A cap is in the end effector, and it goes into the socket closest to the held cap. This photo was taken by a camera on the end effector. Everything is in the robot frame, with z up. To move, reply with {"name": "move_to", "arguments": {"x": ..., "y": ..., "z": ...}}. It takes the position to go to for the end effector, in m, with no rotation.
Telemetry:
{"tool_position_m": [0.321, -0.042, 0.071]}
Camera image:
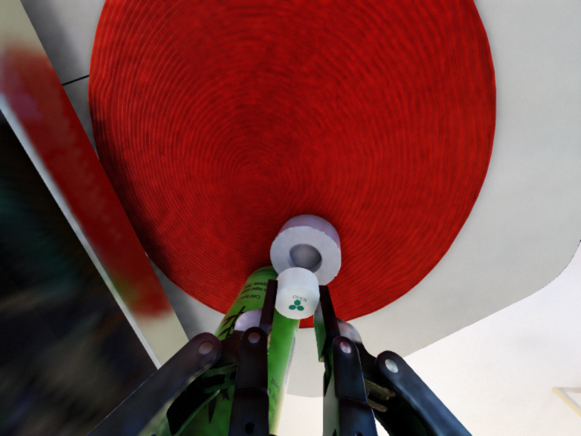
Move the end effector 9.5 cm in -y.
{"name": "move_to", "arguments": {"x": 0.321, "y": -0.137, "z": 0.071}}
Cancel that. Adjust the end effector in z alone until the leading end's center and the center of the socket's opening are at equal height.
{"name": "move_to", "arguments": {"x": 0.321, "y": -0.042, "z": 0.037}}
